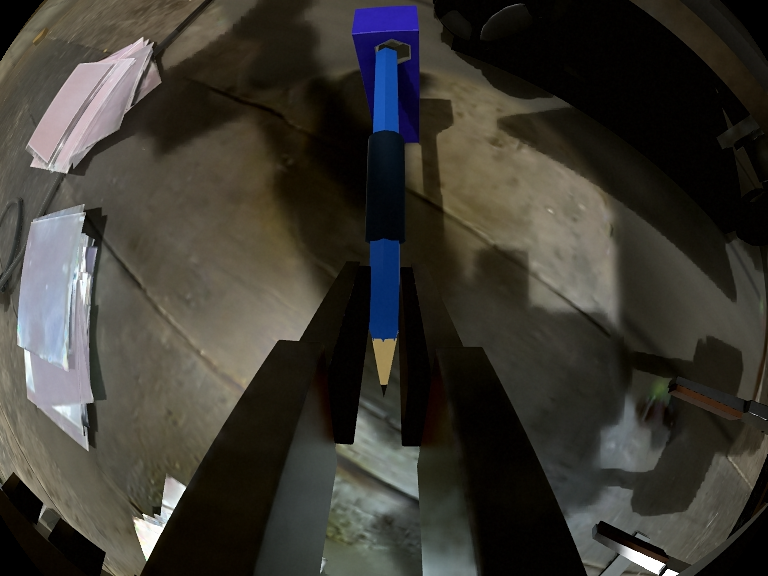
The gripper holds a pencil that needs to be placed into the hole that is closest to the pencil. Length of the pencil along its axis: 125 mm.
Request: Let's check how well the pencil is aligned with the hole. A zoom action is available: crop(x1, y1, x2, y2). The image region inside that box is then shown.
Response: crop(340, 20, 440, 120)
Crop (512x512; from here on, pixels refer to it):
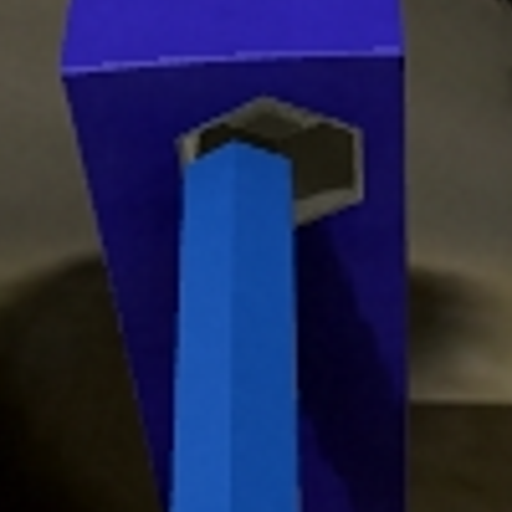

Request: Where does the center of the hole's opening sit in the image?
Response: [271, 167]

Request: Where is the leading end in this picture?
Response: [239, 183]

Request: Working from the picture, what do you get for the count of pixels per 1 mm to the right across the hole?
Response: 12.7

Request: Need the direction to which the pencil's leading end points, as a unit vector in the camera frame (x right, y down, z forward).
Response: [0.01, -0.99, 0.13]

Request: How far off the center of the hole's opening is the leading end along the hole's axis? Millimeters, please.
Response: 1 mm

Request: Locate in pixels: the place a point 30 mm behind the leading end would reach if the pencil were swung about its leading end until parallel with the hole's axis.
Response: [233, 449]

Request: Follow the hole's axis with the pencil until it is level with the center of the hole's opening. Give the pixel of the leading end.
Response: [239, 173]

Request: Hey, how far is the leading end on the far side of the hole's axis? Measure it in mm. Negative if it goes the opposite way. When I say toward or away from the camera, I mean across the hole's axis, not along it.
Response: 1

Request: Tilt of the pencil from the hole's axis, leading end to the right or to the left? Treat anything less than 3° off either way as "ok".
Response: ok

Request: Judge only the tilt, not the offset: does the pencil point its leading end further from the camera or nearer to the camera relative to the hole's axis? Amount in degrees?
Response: 0°

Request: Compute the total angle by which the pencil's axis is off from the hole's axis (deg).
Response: 1°
